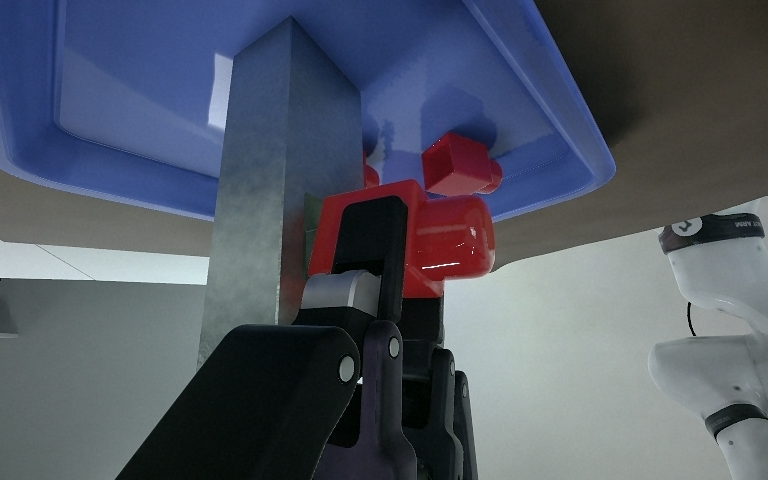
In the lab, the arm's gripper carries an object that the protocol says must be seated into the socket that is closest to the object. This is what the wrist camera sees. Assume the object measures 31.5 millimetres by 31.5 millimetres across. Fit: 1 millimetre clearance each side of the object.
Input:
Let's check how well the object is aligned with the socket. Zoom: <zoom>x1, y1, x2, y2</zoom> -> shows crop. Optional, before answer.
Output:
<zoom>170, 90, 510, 430</zoom>
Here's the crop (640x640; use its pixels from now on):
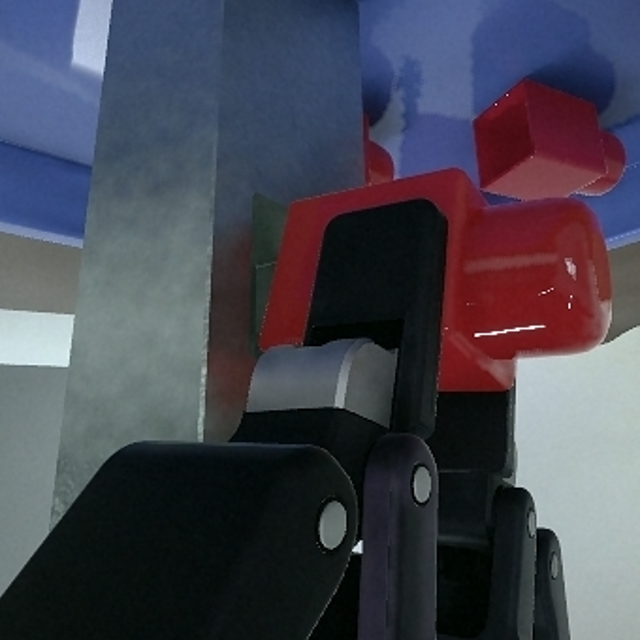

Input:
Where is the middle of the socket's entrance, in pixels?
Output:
(306, 289)

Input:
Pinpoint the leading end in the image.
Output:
(322, 301)

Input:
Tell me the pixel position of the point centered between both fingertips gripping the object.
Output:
(432, 257)

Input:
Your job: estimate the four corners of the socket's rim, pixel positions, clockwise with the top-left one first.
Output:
(252, 190), (349, 239), (353, 376), (248, 357)

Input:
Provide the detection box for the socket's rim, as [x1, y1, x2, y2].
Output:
[248, 190, 353, 376]

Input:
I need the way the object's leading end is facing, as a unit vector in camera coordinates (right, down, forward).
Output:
[-0.87, 0.10, 0.48]

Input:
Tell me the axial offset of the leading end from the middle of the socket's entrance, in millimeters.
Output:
3.5

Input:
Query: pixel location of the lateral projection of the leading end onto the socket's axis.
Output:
(320, 286)

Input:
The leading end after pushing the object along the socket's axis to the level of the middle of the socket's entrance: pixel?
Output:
(309, 304)

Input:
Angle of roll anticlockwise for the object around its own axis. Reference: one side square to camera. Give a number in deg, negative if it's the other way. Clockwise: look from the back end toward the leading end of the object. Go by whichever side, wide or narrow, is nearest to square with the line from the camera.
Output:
-26

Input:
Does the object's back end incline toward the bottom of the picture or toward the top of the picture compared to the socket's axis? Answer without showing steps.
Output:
down

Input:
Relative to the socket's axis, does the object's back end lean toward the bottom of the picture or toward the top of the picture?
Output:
down

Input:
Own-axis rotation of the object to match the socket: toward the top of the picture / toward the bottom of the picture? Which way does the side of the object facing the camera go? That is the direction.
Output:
down
